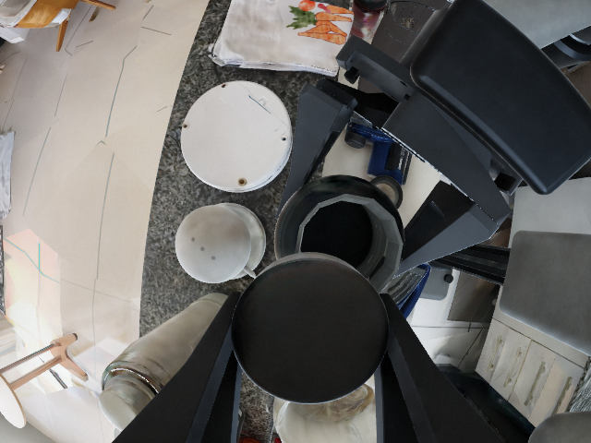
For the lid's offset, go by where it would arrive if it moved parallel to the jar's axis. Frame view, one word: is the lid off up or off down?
down

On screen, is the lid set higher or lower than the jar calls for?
lower

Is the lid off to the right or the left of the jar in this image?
The left
